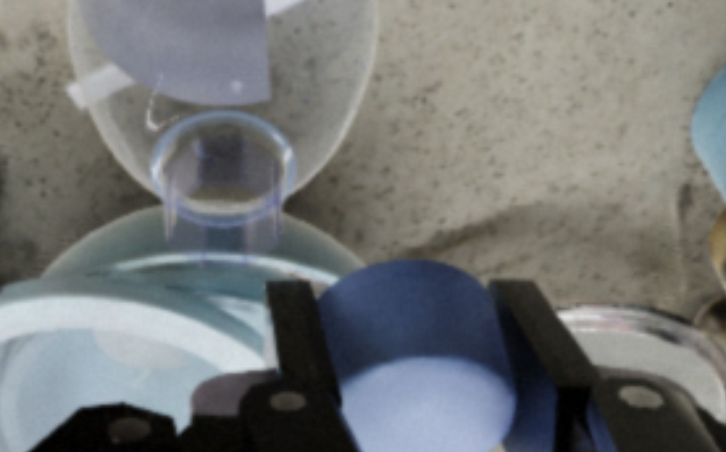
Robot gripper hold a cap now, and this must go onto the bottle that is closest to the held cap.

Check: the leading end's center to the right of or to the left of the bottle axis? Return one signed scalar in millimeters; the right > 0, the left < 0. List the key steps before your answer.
Leading end at [400, 325], bottle at [223, 225]
Gap along the axis ≈ 41.1 mm
Pushed straight on, it lands at [371, 166]
Its miss has a component of 152.6 px to the right
Scale that way ≈ 5.18 px/mm
Offset = 152.6 / 5.18 = 29.5 mm
So: 29.5
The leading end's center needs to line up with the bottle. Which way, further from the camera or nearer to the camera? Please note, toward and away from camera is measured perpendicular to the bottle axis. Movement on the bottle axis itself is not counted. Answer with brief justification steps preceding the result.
Leading end at [400, 325], bottle at [223, 225]
Gap along the axis ≈ 41.1 mm
Pushed straight on, it lands at [371, 166]
Its miss has a component of 46.2 px nearer to the camera
Scale that way ≈ 3.97 px/mm
Offset = 46.2 / 3.97 = 11.6 mm
So: further
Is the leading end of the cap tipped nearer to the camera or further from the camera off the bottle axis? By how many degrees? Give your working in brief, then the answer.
Leading end at [400, 325]
10 mm back along its center line: [409, 375]
If it were straight, that would be at [408, 374]
The difference has a component of 0.9 px further from the camera
At about 4.34 px/mm, that's 0.9 / 4.34 = 0.2 mm
Its back end leans asin(0.2 / 10) = 1° that way, so its leading end points nearer to the camera
So: 1° nearer
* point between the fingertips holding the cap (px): [394, 335]
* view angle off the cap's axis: 49°
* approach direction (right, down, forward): [-0.01, -0.64, 0.77]
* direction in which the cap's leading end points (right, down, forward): [-0.01, -0.65, 0.76]
